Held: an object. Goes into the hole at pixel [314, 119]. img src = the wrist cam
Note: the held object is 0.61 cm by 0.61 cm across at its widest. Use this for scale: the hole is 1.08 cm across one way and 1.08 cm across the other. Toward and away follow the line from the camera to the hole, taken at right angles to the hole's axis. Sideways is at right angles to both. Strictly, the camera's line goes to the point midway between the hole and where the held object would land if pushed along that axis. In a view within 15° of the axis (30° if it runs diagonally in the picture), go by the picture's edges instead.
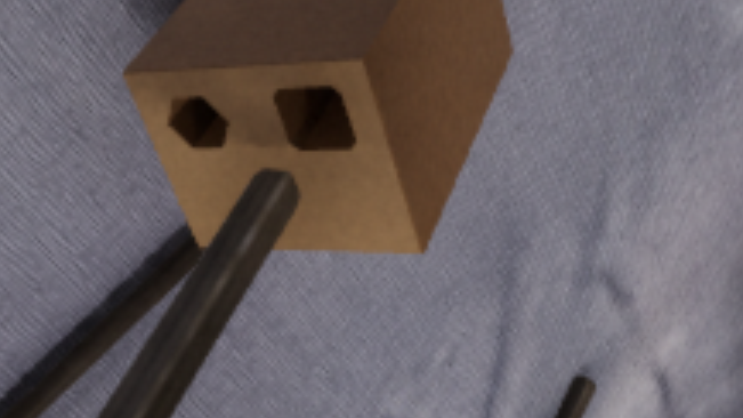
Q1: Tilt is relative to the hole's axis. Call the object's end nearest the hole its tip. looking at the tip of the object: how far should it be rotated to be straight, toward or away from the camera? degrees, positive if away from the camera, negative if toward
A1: +8°
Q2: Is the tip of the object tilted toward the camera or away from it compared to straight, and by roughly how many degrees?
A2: Toward the camera, 8°
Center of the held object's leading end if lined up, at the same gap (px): (298, 146)
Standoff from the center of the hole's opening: 6 mm
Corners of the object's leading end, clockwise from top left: (260, 163), (294, 166), (305, 195), (272, 191)
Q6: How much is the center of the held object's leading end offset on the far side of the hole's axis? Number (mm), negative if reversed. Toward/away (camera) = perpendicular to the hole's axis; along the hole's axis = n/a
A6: 7
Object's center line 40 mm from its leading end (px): (142, 404)
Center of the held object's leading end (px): (283, 179)
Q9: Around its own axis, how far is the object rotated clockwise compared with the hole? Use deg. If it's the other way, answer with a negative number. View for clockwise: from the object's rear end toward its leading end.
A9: 2
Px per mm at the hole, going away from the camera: 5.2
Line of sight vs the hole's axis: 42°
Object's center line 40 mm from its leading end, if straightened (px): (154, 387)
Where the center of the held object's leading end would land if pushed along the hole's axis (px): (299, 152)
